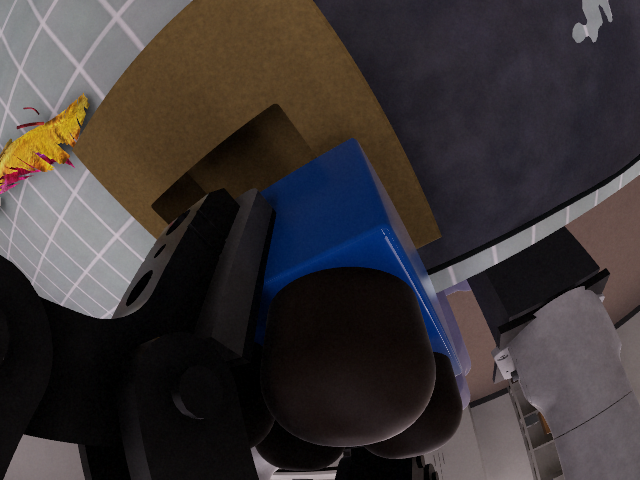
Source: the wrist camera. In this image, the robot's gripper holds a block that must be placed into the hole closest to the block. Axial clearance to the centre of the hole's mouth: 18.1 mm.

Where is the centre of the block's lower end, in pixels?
x=316, y=264
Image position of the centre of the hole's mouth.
x=259, y=223
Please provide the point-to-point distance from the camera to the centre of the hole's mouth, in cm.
10.6 cm
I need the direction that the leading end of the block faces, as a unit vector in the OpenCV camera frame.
[-0.01, -0.62, 0.79]
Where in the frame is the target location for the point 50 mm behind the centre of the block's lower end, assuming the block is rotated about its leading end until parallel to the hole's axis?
x=319, y=419
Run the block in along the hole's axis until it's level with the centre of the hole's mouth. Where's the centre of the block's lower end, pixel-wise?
x=315, y=230
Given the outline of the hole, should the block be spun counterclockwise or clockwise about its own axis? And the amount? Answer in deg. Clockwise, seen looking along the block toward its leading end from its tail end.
0°
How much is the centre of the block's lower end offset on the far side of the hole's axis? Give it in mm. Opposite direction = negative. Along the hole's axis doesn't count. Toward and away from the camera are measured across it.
+0.4
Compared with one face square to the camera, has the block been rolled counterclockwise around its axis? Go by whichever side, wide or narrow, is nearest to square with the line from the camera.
Yes
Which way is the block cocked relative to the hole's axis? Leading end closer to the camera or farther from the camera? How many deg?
Farther, 1°
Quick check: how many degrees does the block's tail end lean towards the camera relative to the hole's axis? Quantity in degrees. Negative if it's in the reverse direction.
+1
